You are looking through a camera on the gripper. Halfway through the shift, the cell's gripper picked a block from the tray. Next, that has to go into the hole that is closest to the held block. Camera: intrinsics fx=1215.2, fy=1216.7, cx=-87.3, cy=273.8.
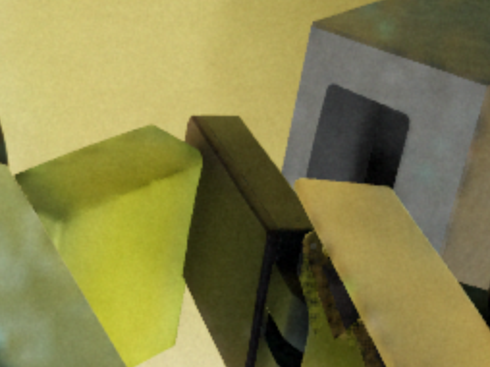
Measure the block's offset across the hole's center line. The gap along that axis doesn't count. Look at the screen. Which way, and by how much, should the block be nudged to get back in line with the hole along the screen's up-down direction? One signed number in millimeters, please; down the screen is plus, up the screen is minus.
+7 mm
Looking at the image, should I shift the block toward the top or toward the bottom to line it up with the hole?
Shift it toward the bottom of the image.
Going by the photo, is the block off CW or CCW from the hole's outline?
It's off 2° CW.
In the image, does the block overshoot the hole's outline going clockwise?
Yes.
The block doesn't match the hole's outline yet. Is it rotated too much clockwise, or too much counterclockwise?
It's rotated too much clockwise.
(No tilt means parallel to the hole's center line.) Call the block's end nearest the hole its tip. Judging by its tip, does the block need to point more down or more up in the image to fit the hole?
down
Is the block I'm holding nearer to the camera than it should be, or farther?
It's farther than it should be.
